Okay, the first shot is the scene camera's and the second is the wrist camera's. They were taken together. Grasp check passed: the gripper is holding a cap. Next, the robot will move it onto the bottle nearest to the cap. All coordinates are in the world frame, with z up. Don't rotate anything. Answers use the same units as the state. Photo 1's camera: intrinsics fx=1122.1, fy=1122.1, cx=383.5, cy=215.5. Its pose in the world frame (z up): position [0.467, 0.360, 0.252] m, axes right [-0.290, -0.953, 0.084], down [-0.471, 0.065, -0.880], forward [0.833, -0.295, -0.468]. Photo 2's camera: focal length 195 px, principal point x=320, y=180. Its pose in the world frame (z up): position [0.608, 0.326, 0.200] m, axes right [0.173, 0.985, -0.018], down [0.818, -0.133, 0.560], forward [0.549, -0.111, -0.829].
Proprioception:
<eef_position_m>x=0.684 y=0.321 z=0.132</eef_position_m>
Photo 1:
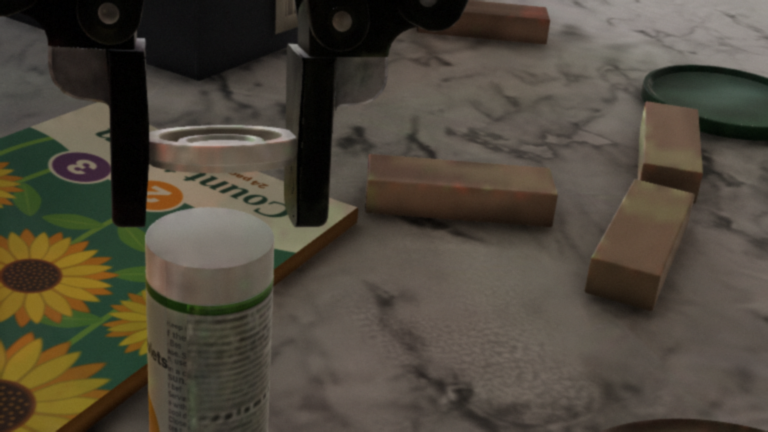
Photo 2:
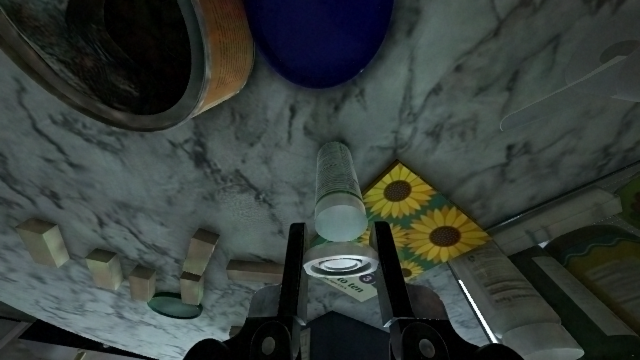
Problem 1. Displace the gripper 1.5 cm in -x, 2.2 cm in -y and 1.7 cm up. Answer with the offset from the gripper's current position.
x=-0.015 y=-0.022 z=0.017
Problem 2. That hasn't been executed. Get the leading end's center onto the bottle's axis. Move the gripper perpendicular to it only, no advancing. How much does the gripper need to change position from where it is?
x=0.002 y=0.002 z=0.000
